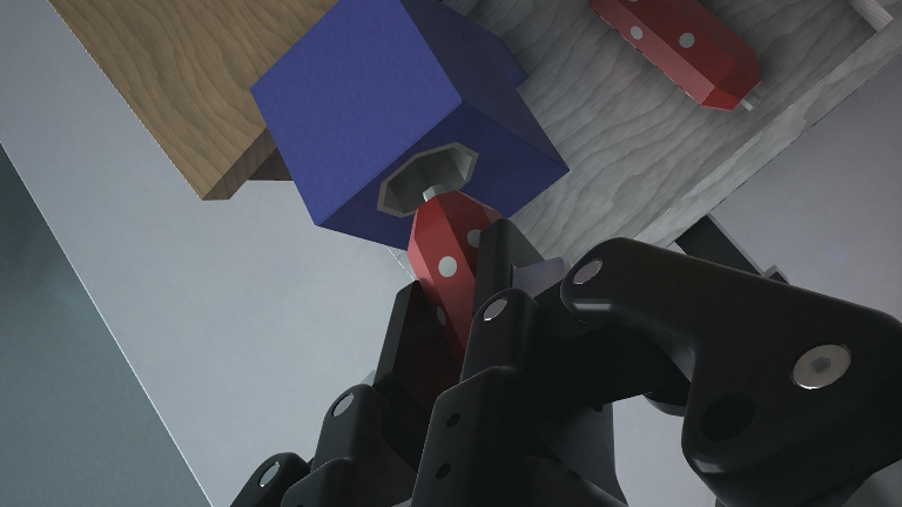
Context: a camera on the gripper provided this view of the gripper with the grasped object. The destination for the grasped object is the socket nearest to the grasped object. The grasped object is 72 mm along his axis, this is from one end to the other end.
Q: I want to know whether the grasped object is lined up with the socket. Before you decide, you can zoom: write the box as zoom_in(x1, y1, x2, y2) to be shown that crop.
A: zoom_in(260, 80, 520, 340)
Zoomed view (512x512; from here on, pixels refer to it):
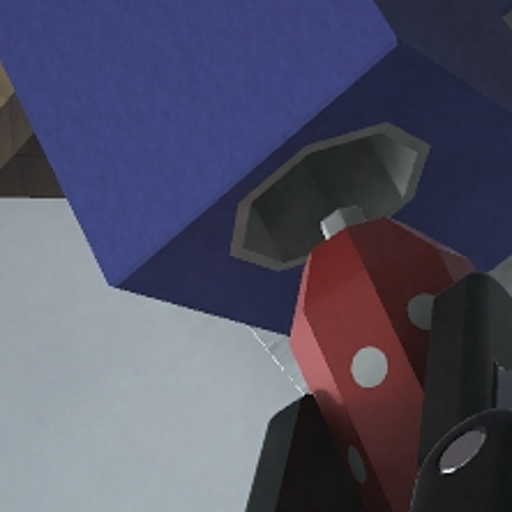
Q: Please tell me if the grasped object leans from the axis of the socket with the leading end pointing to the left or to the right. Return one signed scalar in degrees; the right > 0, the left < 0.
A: 4
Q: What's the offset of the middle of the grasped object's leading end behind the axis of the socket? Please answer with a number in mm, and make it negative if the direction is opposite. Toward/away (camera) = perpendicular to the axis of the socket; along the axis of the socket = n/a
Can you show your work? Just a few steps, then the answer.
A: Leading end at (340, 217), socket at (330, 200)
Gap along the axis ≈ 4.2 mm
Pushed straight in, it lands at (324, 190)
Its miss has a component of 11.3 px toward the viewer
Scale that way ≈ 3.97 px/mm
Offset = 11.3 / 3.97 = 2.8 mm
=> -2.8
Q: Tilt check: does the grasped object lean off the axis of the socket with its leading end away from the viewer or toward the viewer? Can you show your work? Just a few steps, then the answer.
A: If it were straight, the grasped object would be seen about 62° from end-on
It's seen about 67° from end-on
Its rear end leans 67 - 62 = 5° away from the viewer, so its leading end points toward the viewer
=> Toward
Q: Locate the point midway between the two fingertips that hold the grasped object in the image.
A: (425, 399)
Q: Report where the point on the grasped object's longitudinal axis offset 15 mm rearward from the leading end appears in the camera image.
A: (389, 323)
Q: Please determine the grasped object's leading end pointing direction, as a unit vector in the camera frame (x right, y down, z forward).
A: [-0.40, -0.86, 0.31]
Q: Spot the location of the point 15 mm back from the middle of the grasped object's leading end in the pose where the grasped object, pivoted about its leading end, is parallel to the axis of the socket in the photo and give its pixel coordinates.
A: (396, 315)
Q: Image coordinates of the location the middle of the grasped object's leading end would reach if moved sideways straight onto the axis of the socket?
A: (345, 226)
